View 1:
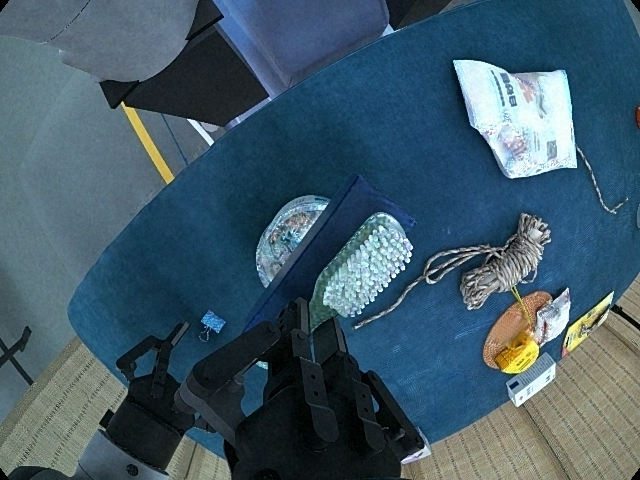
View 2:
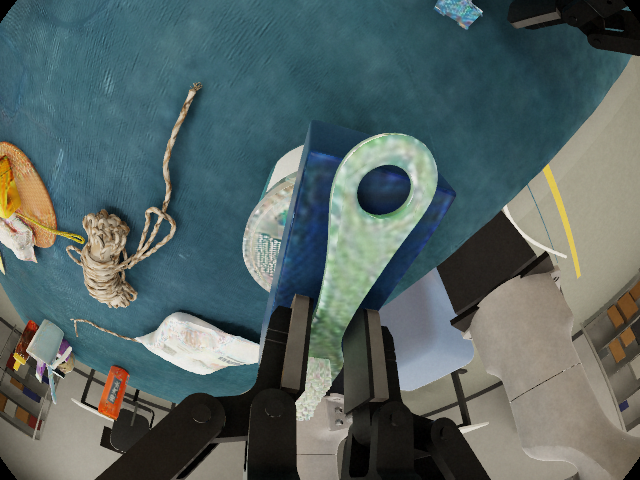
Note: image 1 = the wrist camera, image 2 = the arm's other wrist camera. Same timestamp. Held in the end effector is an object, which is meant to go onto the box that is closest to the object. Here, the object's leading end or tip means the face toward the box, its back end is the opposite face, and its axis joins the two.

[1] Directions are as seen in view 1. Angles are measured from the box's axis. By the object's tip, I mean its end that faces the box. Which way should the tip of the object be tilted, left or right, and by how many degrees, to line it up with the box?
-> Left, 4 degrees
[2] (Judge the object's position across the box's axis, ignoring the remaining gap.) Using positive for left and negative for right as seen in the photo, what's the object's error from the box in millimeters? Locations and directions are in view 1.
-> +3.0 mm
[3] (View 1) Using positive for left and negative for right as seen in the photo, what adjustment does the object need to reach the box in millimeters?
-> -3.0 mm
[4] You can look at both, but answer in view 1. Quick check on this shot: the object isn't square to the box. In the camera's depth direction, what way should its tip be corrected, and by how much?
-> Away from the camera, 6°
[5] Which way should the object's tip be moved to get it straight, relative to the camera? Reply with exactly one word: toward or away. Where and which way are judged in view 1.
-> away
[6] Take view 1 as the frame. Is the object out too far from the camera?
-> Yes
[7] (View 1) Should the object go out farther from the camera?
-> No
